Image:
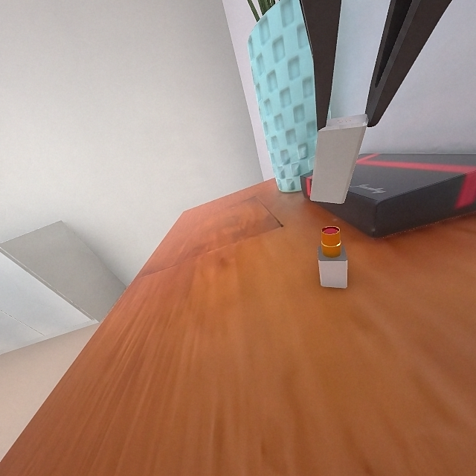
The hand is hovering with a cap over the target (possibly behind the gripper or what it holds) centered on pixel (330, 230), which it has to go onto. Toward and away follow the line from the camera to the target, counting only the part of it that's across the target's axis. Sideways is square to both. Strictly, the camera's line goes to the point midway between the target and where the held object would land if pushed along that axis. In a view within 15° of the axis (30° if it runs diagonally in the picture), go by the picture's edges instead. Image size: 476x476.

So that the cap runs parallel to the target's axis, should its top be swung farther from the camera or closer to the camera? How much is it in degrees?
10° farther
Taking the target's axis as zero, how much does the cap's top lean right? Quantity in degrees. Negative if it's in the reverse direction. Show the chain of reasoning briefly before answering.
Bottom at (328, 194)
30 mm back along its center line: (338, 149)
If it were straight, that would be at (326, 149)
The difference has a component of 11.8 px right
At about 1.98 px/mm, that's 11.8 / 1.98 = 6.0 mm
Its top leans asin(6.0 / 30) = 12° that way, so its bottom points left
=> +12
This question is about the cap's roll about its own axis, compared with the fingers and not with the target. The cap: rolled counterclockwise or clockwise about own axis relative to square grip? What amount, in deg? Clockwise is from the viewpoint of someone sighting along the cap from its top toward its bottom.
13° clockwise
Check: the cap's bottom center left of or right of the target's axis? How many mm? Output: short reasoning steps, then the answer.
Bottom at (328, 194), target at (330, 230)
Gap along the axis ≈ 30.8 mm
Pushed straight on, it lands at (330, 230)
Its miss has a component of 0.1 px right
Scale that way ≈ 1.42 px/mm
Offset = 0.1 / 1.42 = 0.1 mm
=> 0.1 mm right
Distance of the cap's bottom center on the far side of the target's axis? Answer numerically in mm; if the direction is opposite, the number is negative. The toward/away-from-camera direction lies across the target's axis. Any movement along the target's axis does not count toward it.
+0.2
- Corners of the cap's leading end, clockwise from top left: (316, 186), (348, 188), (343, 204), (309, 200)
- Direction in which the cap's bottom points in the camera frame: [0.21, 0.71, 0.67]
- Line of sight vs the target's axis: 58°
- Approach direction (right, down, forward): [0.32, 0.82, 0.46]
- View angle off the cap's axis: 61°
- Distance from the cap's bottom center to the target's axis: 0.2 mm
